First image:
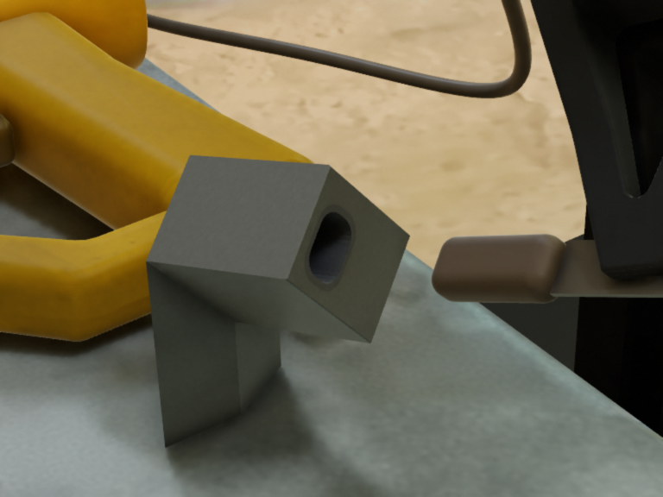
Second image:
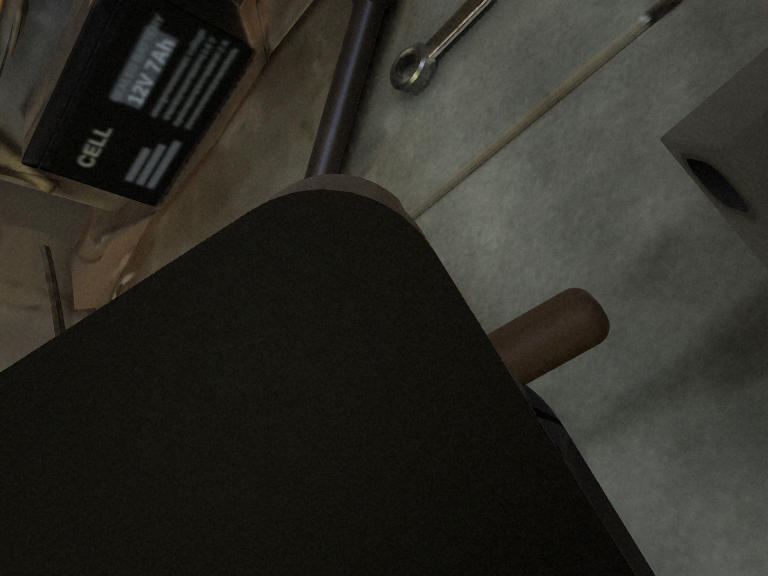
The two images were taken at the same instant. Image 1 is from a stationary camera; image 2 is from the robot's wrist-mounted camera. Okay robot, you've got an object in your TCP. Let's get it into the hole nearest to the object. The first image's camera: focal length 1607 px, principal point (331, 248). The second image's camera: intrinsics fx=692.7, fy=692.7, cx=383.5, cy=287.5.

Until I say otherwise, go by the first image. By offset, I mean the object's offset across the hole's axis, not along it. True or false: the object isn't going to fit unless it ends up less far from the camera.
True
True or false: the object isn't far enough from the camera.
False
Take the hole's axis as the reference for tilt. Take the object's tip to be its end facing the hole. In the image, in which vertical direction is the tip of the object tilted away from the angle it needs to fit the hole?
Down
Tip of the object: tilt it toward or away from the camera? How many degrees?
Toward, 10°
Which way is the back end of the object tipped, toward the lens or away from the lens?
Toward the lens
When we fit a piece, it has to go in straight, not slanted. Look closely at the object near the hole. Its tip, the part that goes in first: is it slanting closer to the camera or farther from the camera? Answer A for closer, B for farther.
B
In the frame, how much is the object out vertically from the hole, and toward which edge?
1.9 mm, toward the bottom edge
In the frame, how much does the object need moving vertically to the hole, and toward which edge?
1.9 mm, toward the top edge
